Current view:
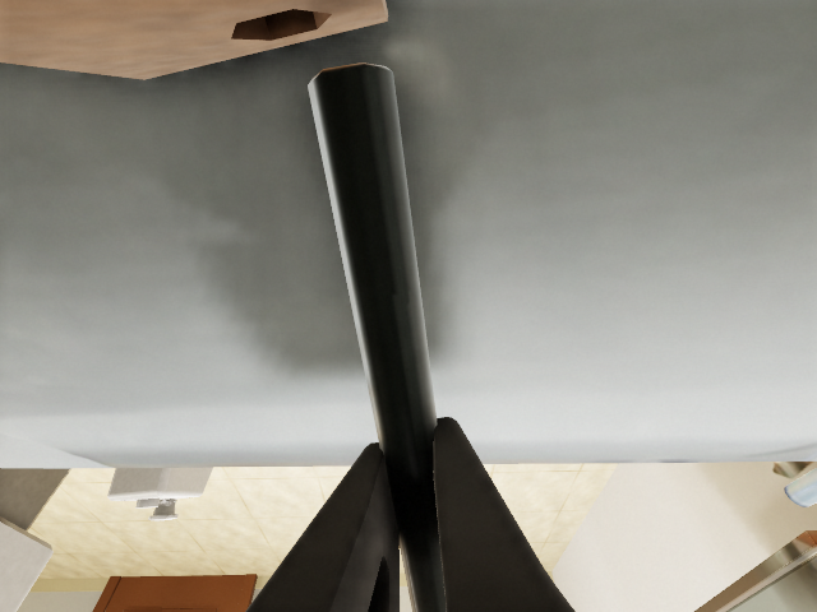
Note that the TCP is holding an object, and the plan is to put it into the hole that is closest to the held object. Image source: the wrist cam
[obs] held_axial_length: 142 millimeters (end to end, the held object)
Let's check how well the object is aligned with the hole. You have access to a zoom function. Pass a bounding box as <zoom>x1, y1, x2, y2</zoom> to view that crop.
<zoom>200, 0, 640, 440</zoom>
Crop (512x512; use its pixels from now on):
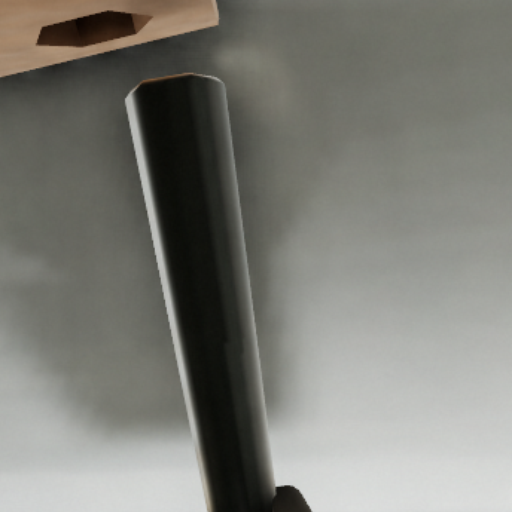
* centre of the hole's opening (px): (94, 30)
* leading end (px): (173, 83)
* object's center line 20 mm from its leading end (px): (208, 301)
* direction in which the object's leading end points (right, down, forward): [-0.13, -0.92, -0.37]
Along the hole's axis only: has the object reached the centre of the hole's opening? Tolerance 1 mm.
no
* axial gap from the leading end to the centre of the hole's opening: 5.7 mm
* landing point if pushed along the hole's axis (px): (155, 5)
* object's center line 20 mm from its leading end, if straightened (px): (221, 295)
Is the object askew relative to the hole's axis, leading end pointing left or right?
right
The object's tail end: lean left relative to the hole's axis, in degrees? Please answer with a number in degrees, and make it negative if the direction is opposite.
4
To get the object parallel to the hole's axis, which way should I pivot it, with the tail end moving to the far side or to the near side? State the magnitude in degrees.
far side, 4 degrees
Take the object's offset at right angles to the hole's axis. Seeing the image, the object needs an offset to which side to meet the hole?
The left
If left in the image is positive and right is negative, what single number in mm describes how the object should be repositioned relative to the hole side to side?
+5.7 mm
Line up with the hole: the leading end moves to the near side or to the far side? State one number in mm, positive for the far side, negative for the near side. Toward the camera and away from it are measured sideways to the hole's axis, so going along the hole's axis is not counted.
4.2
